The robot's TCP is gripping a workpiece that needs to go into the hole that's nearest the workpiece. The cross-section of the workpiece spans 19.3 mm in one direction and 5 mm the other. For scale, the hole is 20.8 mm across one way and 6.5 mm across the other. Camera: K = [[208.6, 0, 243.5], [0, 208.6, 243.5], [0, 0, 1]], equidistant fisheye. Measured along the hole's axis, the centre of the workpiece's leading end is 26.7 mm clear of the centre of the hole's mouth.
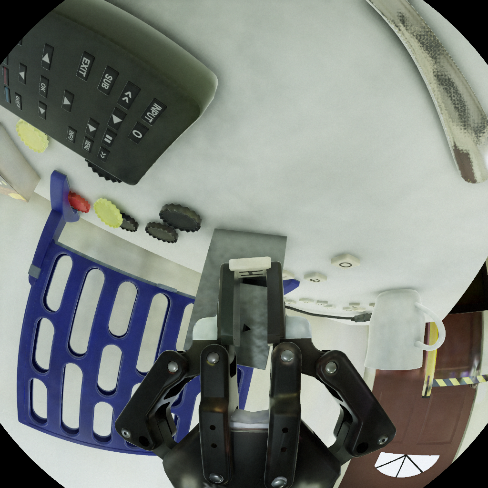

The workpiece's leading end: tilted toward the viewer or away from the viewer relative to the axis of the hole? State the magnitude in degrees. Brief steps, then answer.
Leading end at [252, 272]
10 mm back along its center line: [251, 268]
If it were straight, that would be at [250, 267]
The difference has a component of 1.3 px toward the viewer
At about 1.91 px/mm, that's 1.3 / 1.91 = 0.7 mm
Its tail end leans asin(0.7 / 10) = 4° that way, so its leading end points away from the viewer
So: 4° away

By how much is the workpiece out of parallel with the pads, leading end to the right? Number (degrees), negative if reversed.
0

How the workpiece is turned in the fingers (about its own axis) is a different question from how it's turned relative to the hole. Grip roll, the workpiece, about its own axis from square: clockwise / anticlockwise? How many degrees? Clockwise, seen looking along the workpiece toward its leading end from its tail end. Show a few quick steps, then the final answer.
Across its leading end, its midline runs from [234, 274] to [270, 271]
Square in the fingers, that would run from [234, 273] to [270, 272]
So it's rolled about 2° anticlockwise
So: 2° anticlockwise

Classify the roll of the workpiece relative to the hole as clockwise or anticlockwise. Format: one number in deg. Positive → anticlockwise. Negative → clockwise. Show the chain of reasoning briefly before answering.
Across its leading end, its midline runs from [234, 274] to [270, 271]
Matched to the hole, that would run from [235, 270] to [269, 275]
So it's rolled about 13° anticlockwise
So: 13

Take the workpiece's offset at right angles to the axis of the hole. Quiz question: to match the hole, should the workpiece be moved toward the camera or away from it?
Away from it

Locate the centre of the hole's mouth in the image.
[255, 280]

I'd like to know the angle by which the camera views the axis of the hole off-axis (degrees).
16

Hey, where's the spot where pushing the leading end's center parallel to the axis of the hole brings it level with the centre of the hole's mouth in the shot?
[256, 284]
